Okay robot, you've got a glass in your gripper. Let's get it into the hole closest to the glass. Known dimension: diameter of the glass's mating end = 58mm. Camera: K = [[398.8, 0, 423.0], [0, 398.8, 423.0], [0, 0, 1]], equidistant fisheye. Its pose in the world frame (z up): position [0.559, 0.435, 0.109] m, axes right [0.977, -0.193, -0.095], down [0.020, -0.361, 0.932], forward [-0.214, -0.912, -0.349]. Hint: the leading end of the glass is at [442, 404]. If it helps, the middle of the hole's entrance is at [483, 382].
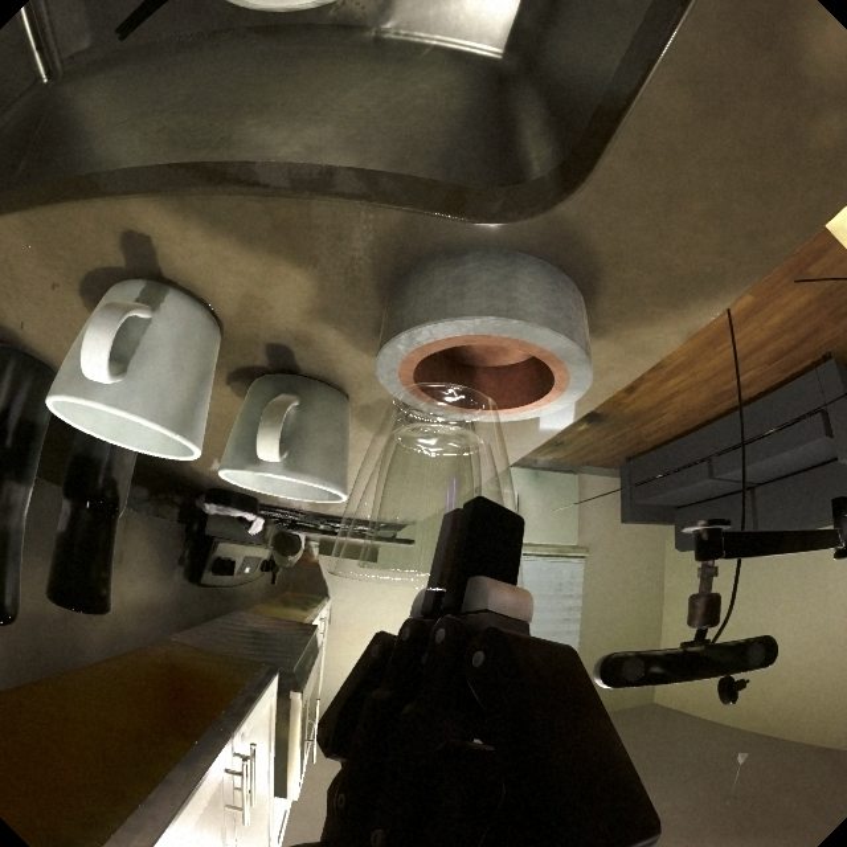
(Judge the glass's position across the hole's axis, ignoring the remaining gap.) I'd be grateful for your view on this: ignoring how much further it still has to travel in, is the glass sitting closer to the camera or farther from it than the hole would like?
farther

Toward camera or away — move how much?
8 mm toward the camera.

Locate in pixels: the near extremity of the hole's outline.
[489, 344]

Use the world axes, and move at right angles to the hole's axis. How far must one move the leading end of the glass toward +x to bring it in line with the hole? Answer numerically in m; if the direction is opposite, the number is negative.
0.018

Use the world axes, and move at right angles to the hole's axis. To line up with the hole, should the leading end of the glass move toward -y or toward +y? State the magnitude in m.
+y, 0.006 m

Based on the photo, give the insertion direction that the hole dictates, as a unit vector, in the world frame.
[0.00, 0.00, -1.00]

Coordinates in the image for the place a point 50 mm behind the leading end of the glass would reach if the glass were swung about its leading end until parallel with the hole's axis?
[432, 520]

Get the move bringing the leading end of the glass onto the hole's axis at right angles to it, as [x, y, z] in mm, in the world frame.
[17.8, 5.5, 0.0]

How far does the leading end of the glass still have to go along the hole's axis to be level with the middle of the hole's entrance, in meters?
0.008 m

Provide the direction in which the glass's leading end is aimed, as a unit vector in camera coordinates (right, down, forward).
[0.09, -0.93, 0.35]

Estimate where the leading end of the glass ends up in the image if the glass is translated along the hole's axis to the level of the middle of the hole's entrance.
[444, 388]

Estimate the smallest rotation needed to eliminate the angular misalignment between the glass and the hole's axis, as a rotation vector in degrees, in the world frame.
[0, 0, 0]
